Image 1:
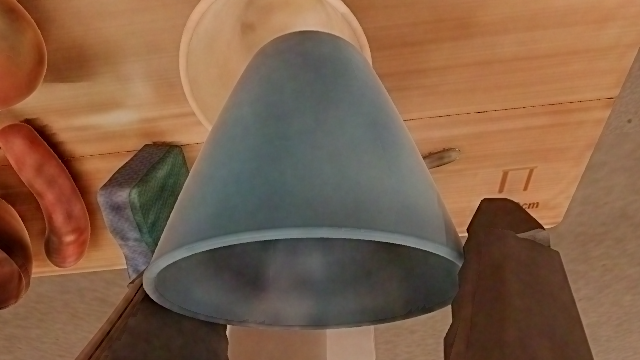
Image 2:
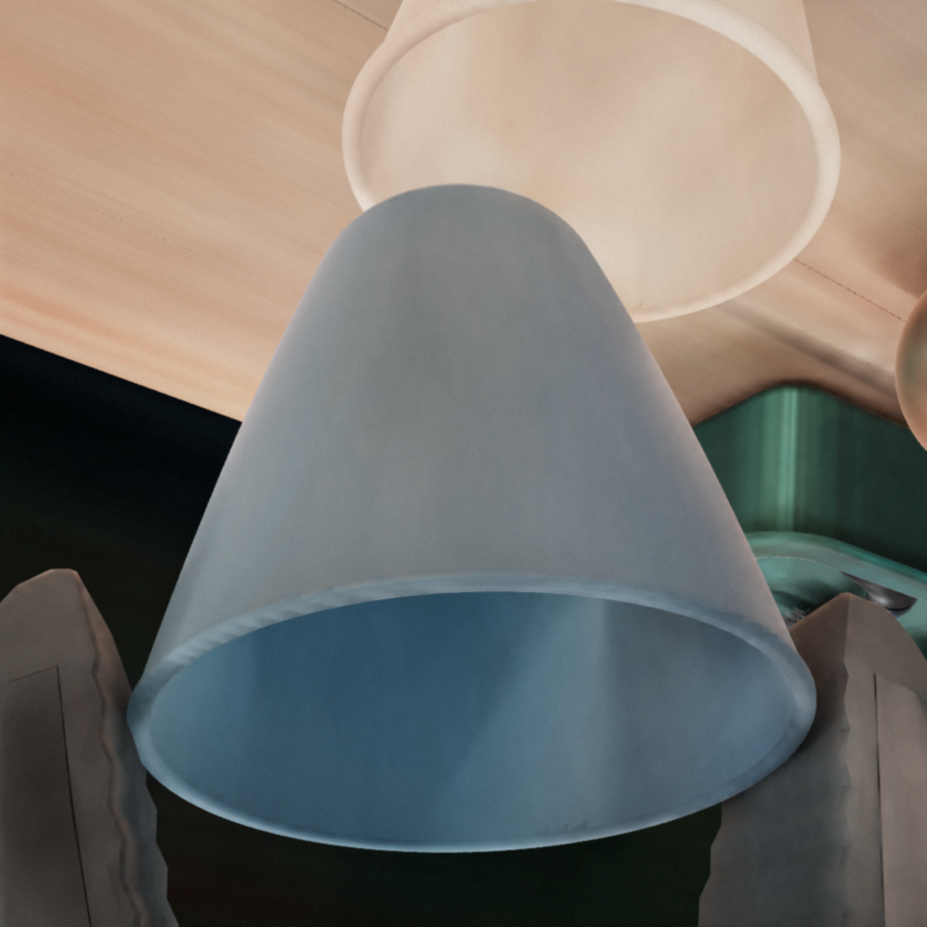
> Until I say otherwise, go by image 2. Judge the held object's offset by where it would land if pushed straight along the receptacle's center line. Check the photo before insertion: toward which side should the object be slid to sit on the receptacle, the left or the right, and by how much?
The right, 18 mm
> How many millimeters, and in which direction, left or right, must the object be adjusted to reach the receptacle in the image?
18 mm, right
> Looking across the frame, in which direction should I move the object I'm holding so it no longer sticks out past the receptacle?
To the right.
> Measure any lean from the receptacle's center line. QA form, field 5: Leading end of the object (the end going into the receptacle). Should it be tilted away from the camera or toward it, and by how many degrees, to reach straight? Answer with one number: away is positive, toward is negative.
-15°
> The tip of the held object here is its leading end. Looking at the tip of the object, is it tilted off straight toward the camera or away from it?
Away
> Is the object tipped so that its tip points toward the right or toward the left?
Its tip points toward the left.
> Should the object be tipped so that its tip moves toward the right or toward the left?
Its tip should move toward the right.
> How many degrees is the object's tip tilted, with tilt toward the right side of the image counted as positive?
-10°
